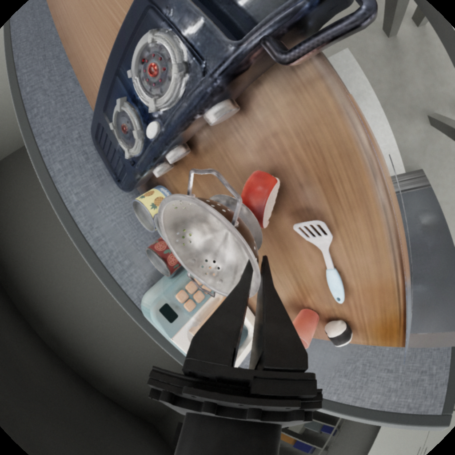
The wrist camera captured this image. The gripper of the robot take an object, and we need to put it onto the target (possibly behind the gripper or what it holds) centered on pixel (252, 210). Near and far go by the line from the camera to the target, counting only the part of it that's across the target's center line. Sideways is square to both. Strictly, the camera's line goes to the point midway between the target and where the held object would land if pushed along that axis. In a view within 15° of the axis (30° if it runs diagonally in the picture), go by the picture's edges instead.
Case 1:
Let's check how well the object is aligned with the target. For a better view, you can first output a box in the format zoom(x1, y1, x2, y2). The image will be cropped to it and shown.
zoom(180, 170, 280, 270)
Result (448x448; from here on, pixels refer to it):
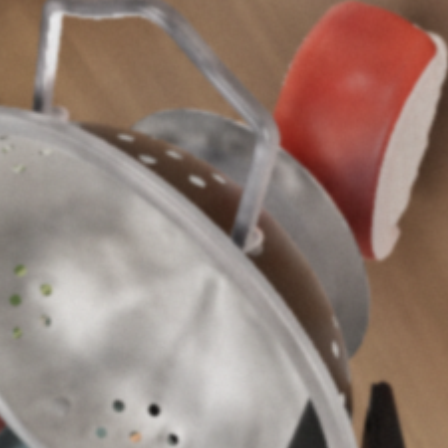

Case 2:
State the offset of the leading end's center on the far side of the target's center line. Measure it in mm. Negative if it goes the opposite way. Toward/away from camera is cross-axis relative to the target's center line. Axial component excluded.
5

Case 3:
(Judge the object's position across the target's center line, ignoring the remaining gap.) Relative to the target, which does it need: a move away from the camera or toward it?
toward

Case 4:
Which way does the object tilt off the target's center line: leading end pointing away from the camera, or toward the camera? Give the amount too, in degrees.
0.0 deg

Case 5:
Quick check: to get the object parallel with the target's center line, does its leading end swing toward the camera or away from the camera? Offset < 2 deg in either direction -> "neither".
neither

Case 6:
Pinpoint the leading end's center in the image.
(232, 251)

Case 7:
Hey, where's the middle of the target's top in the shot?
(323, 180)

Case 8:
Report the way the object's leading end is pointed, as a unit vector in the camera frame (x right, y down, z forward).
[0.59, -0.55, 0.59]

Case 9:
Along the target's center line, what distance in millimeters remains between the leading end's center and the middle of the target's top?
26 mm

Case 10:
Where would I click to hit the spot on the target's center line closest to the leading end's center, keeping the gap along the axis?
(251, 250)

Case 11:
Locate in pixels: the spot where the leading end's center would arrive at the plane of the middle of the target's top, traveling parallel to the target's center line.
(304, 182)

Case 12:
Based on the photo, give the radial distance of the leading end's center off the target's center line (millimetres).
5 mm
